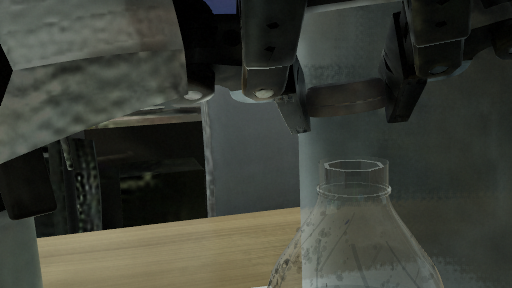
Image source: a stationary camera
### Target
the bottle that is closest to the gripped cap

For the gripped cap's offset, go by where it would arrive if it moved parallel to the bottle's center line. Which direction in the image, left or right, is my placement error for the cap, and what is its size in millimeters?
Left, 1.9 mm

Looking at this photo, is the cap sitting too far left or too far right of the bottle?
It's sitting too far left.

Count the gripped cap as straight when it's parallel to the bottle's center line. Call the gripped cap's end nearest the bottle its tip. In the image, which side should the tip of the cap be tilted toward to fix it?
Left

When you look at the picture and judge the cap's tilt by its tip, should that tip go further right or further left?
The tip should go further left.

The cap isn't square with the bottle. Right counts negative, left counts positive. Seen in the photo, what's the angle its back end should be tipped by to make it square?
-7°
